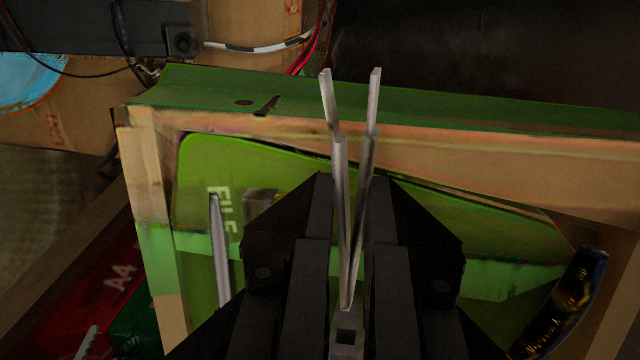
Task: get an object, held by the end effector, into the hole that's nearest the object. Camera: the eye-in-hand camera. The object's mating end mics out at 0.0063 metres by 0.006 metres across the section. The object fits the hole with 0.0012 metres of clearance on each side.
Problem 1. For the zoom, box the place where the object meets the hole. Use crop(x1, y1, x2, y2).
crop(280, 220, 420, 360)
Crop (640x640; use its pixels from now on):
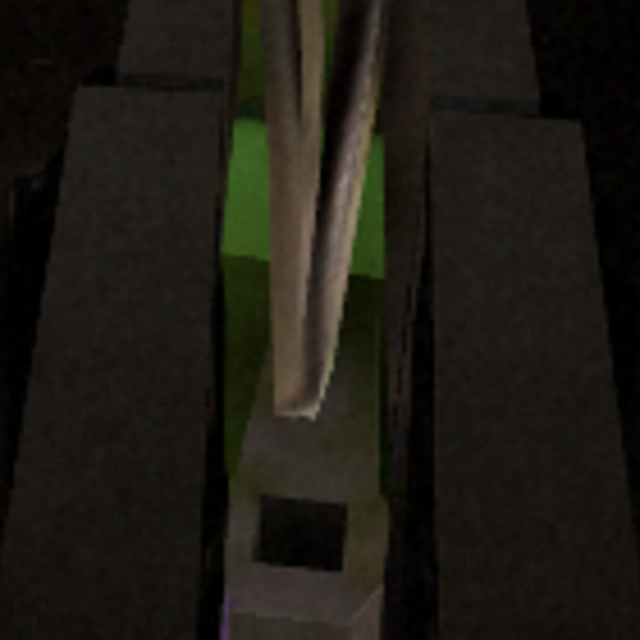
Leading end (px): [303, 392]
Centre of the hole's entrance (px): [300, 532]
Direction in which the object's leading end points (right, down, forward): [0.00, 0.82, 0.57]
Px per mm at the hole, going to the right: 10.5
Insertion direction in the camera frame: [0.00, 0.89, 0.45]
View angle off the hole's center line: 43°
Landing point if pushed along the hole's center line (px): [298, 545]
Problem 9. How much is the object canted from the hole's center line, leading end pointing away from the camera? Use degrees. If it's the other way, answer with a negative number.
8
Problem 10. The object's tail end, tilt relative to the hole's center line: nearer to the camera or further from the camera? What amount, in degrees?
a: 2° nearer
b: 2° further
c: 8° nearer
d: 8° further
c
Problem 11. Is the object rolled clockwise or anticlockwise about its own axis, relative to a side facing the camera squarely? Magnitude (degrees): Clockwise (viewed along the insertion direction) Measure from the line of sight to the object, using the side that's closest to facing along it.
13° clockwise
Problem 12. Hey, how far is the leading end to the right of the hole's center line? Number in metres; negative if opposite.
0.000
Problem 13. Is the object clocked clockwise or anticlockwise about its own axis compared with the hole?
Clockwise
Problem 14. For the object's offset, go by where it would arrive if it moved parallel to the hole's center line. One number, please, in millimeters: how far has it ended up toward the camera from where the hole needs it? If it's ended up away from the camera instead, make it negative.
+2 mm
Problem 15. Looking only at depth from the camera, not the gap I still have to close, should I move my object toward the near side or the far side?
Toward the far side.
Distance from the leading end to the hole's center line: 0.002 m
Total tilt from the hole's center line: 8°
